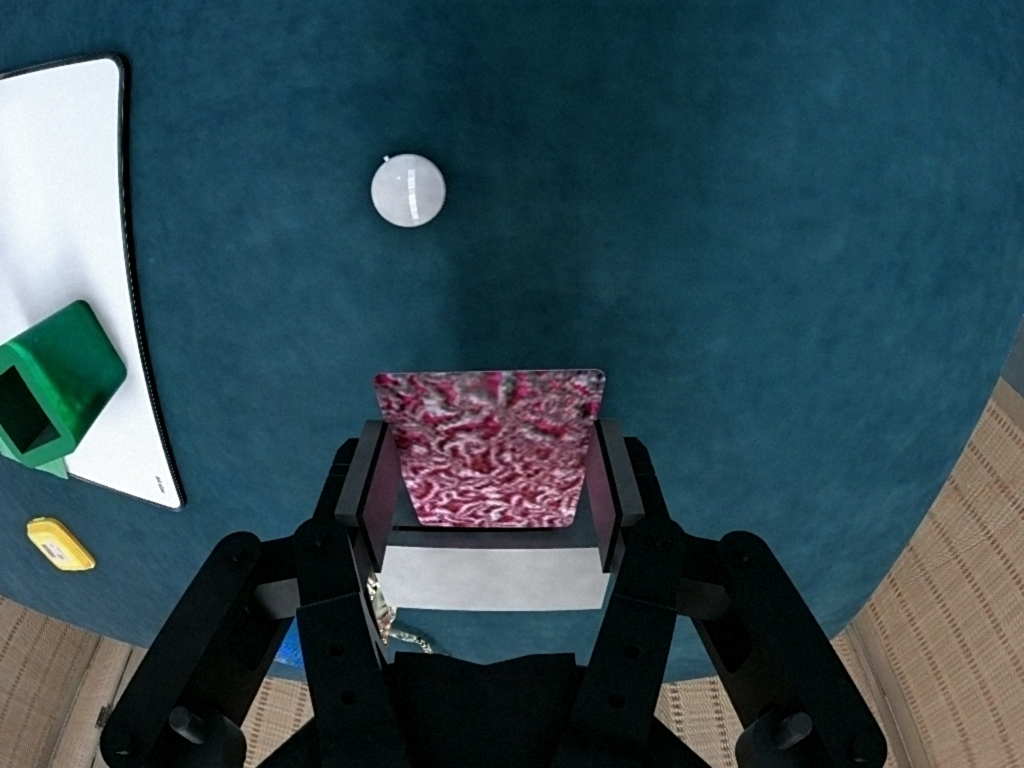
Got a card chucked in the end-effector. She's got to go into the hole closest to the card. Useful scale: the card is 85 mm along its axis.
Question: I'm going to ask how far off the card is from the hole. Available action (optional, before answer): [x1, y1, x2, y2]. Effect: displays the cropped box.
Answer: [360, 220, 740, 600]
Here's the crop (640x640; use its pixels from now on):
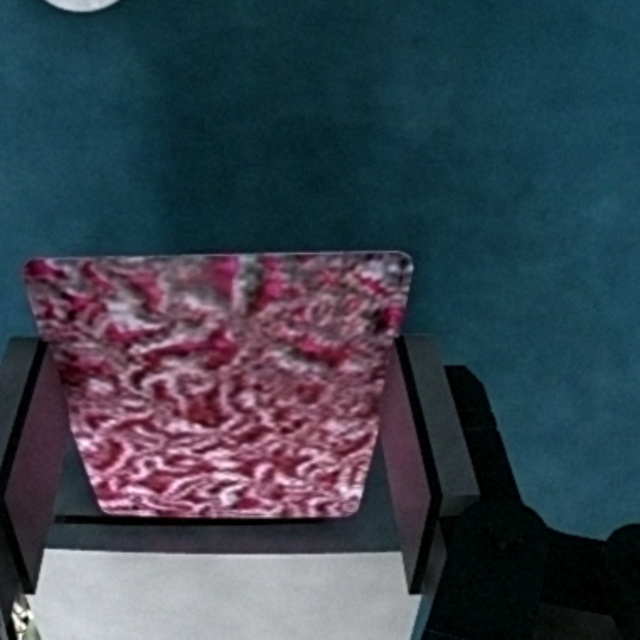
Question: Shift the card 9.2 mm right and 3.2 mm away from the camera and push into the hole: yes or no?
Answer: No. That move goes the wrong way. Tilt the card's rear end 15 deg away from the camera, pivoting on its leading end. Shift the card 9.2 mm left and 3.2 mm away from the camera. Then slide it straight in.
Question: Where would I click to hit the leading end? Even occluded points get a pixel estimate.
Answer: [229, 516]
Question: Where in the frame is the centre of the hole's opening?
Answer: [188, 522]
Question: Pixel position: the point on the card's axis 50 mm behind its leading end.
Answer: [222, 394]
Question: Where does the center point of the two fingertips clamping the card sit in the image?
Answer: [222, 391]
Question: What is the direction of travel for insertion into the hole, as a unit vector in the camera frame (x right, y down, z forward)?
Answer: [0.00, 0.83, 0.56]
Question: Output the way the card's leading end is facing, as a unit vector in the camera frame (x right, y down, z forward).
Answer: [0.00, 0.66, 0.75]
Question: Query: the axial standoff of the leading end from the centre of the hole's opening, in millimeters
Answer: 5.0 mm
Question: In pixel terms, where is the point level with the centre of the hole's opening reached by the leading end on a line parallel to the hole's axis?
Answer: [229, 530]
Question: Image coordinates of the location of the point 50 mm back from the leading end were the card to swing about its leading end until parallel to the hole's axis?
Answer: [223, 340]
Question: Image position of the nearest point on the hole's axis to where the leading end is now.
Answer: [187, 508]
